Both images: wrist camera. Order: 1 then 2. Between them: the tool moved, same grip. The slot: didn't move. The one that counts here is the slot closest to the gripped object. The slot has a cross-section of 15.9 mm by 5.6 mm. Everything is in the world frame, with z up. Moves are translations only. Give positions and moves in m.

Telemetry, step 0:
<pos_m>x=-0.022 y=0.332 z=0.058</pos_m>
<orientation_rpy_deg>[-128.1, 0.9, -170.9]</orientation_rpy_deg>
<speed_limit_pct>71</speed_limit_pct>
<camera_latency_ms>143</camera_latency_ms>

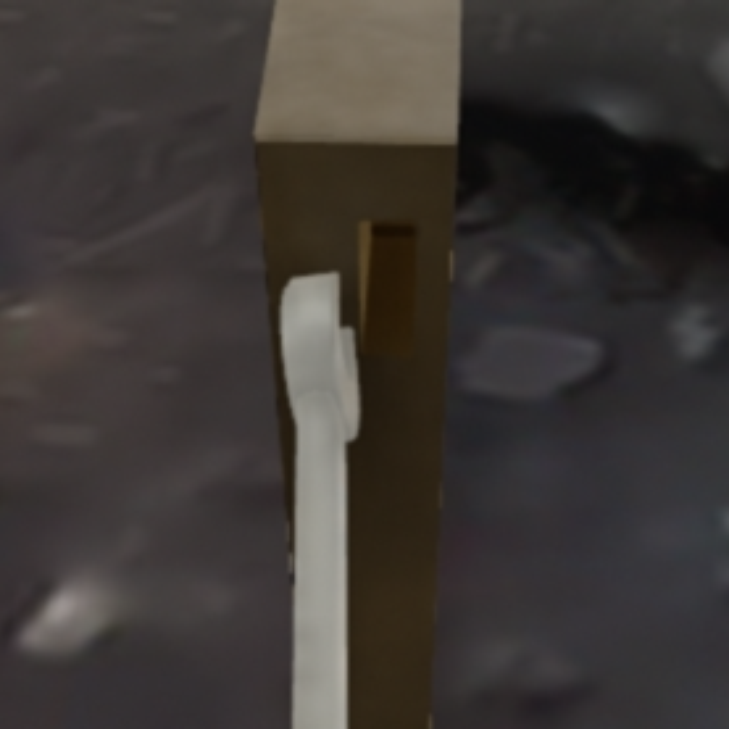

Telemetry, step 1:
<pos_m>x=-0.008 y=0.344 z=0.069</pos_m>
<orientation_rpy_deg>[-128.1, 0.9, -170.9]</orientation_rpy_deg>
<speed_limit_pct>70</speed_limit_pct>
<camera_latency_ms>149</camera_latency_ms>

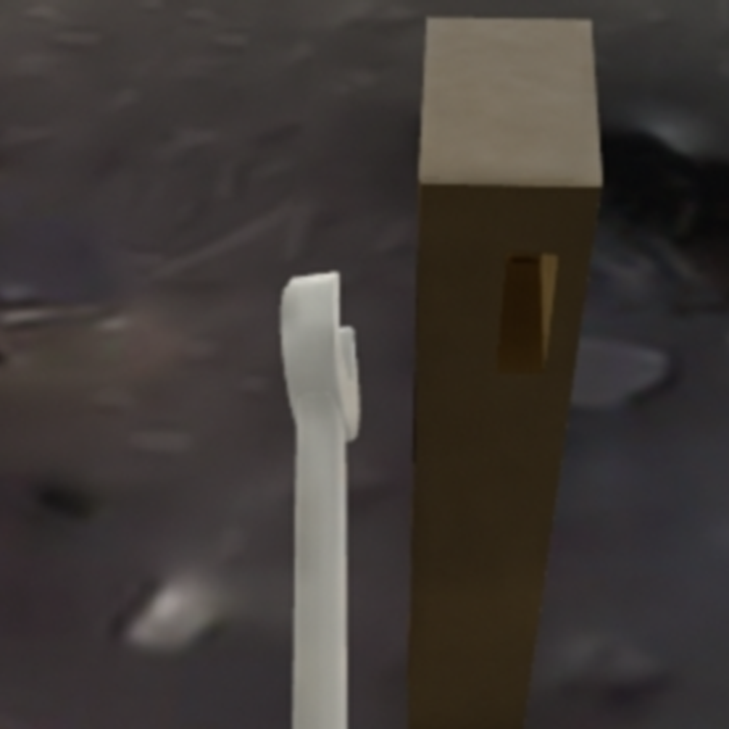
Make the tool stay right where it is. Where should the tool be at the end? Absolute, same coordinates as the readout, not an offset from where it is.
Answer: x=-0.008 y=0.344 z=0.069

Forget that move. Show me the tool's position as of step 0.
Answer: x=-0.022 y=0.332 z=0.058
